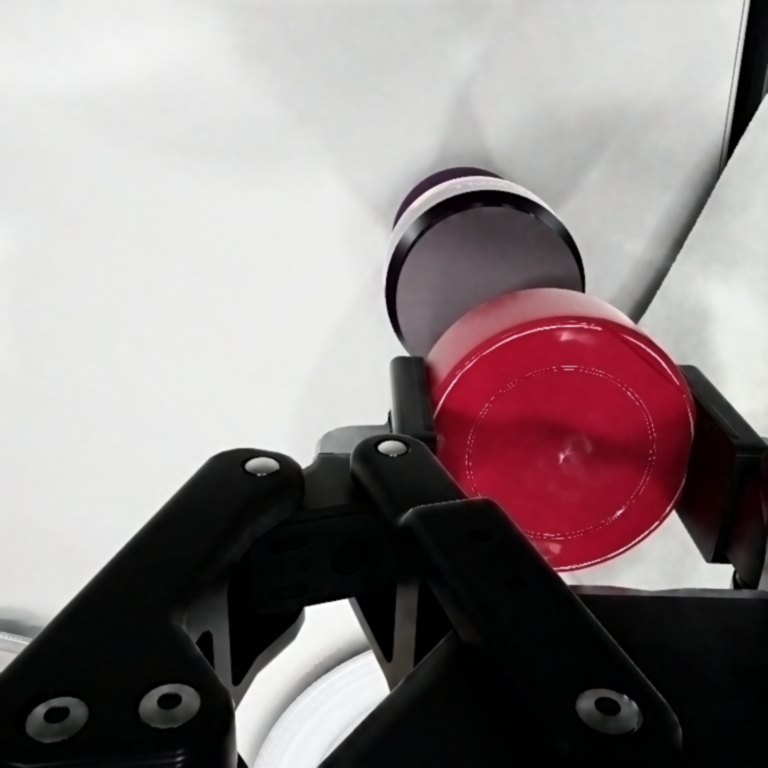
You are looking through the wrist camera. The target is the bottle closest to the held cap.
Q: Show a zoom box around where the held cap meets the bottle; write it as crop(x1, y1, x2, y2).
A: crop(230, 130, 700, 600)
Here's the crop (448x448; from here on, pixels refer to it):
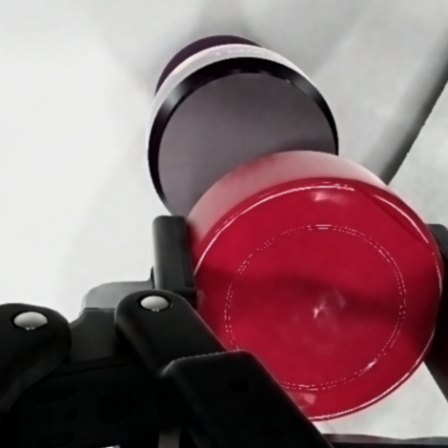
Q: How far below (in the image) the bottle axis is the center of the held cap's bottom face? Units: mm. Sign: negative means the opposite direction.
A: 16
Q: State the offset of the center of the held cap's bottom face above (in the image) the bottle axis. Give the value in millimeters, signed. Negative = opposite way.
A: -16
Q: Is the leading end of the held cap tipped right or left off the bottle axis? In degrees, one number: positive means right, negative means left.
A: -3
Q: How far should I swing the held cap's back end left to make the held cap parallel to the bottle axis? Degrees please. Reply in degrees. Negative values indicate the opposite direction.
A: 3
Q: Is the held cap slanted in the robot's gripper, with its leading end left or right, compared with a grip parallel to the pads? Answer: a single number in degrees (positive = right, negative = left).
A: -1
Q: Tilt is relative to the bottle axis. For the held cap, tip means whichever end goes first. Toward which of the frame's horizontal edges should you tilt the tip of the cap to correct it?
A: Toward the bottom edge
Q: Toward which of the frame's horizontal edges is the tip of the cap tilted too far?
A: Toward the top edge
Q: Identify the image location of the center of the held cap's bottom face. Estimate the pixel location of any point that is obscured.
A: (293, 267)
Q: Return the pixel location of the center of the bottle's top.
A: (246, 163)
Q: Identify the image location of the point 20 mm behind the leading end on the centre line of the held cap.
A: (314, 308)
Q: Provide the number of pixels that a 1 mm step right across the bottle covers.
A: 4.2
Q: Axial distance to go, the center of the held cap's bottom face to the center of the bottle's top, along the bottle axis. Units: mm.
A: Hard to tell from nearly end-on: about 25 to 46 mm. A side view would help.
